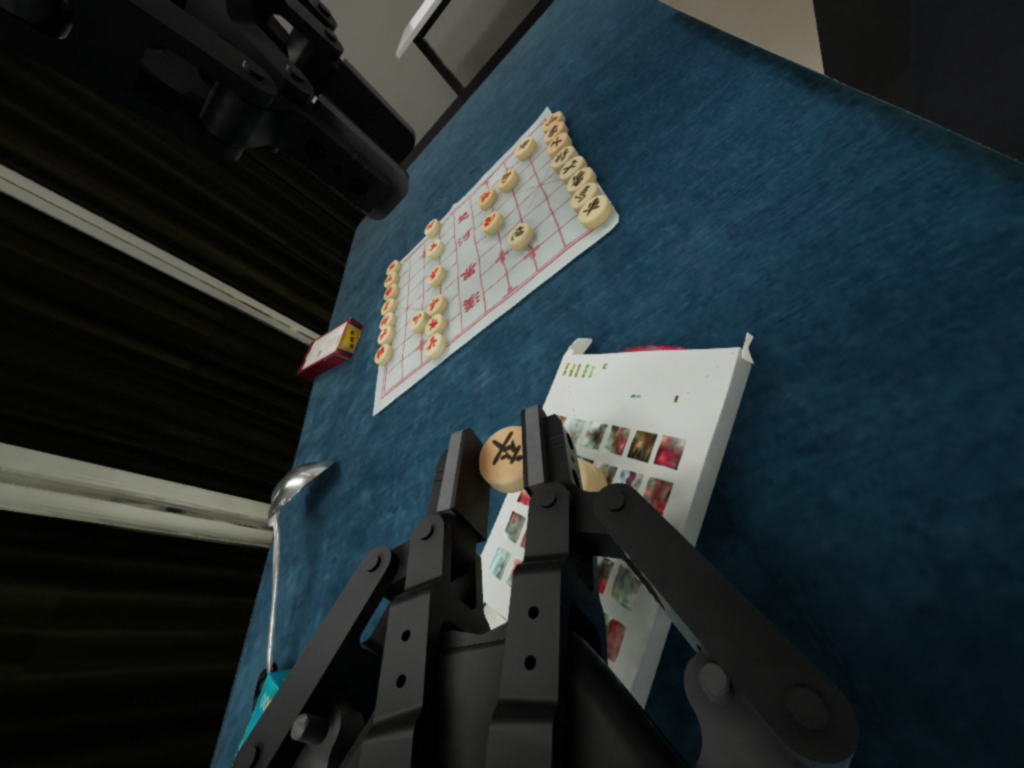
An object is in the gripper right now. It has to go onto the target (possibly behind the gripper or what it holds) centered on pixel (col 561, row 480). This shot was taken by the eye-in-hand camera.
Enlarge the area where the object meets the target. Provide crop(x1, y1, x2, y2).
crop(470, 390, 630, 550)
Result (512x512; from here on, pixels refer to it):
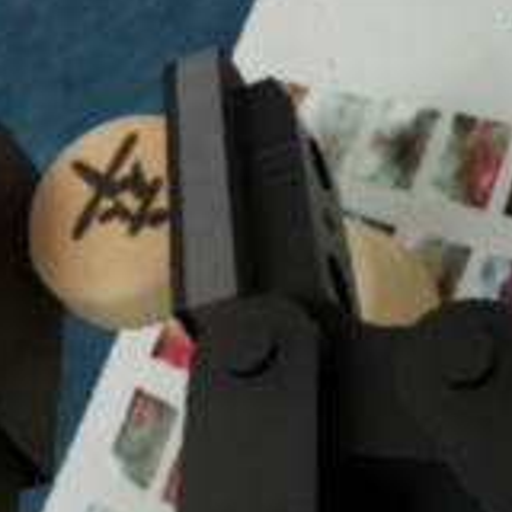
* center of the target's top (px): [293, 290]
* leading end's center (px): [150, 238]
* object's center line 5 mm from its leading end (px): [132, 218]
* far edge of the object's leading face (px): [81, 202]
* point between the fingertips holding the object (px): [113, 180]
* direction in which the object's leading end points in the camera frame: [0.43, 0.62, 0.66]
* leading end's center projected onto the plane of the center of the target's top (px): [286, 301]
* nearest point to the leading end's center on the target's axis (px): [157, 225]
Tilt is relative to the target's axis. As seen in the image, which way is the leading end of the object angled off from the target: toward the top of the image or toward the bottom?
bottom
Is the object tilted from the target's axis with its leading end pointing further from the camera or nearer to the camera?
further
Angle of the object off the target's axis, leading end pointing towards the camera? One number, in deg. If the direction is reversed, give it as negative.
-8
